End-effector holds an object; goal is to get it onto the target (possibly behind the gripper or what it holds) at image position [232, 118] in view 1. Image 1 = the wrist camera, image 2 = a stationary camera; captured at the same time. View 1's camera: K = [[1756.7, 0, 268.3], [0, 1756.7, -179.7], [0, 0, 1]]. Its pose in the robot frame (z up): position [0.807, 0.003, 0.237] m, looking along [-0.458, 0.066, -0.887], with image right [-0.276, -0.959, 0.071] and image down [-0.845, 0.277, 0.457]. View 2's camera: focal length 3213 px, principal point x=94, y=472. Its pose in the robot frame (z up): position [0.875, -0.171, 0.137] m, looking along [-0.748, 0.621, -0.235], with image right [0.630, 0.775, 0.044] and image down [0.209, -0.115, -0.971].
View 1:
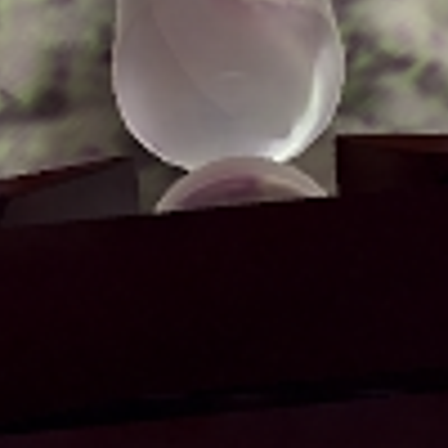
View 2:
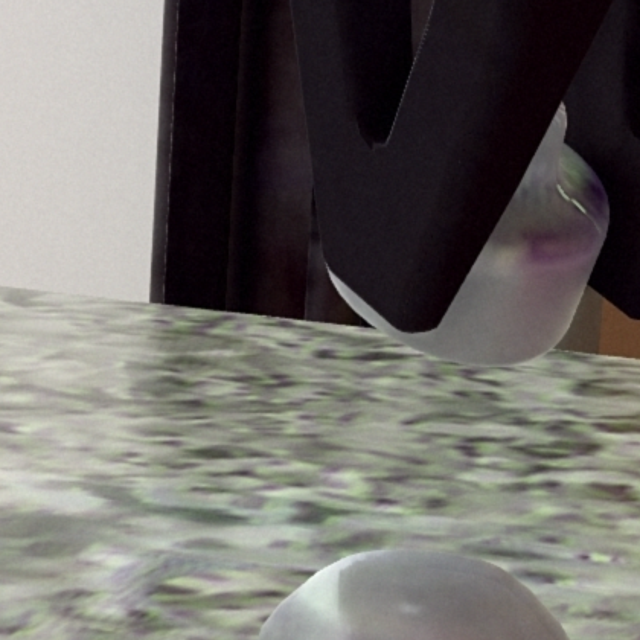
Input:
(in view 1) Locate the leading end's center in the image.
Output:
x=245, y=257
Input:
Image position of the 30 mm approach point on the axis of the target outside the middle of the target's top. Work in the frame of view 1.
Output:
x=247, y=287
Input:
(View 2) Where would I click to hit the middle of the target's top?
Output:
x=423, y=566
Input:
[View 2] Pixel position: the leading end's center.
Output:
x=443, y=288
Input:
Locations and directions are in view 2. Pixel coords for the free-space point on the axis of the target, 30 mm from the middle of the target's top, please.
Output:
x=446, y=238
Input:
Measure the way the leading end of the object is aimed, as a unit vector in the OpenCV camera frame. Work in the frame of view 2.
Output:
[-0.26, 0.74, 0.62]
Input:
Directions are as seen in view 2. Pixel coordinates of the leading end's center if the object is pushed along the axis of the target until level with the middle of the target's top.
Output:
x=423, y=567
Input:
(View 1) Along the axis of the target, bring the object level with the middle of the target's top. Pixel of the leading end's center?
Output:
x=233, y=117
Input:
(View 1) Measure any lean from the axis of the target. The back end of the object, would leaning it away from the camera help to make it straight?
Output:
Yes
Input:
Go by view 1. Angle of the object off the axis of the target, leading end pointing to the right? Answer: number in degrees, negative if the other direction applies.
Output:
0
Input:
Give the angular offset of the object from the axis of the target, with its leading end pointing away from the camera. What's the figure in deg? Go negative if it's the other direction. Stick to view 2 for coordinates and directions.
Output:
25
